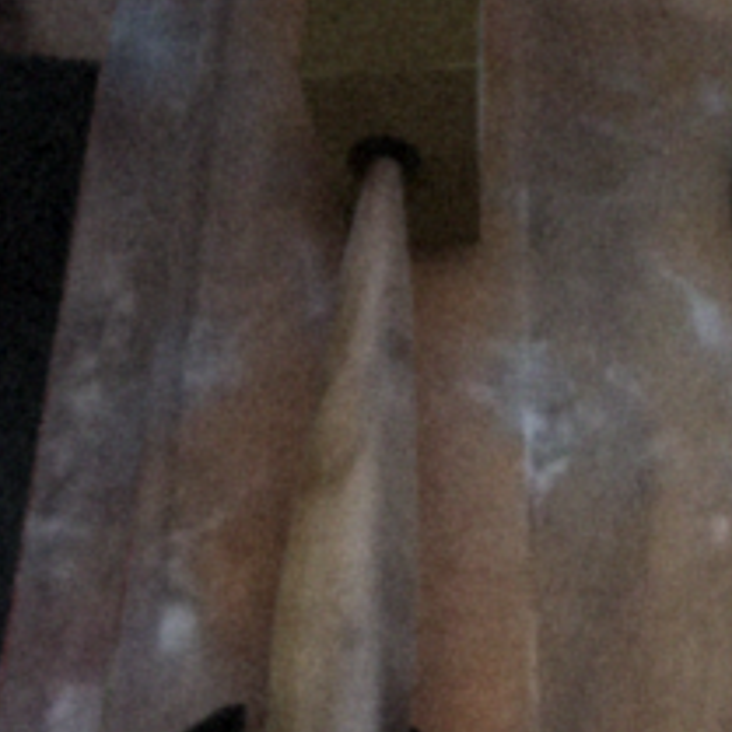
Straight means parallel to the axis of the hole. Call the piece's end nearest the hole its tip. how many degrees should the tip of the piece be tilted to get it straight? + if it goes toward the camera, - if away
-4°
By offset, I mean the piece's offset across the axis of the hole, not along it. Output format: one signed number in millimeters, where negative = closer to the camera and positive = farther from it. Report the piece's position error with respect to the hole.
-2.6
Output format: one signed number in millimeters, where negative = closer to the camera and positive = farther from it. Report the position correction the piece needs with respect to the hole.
2.6
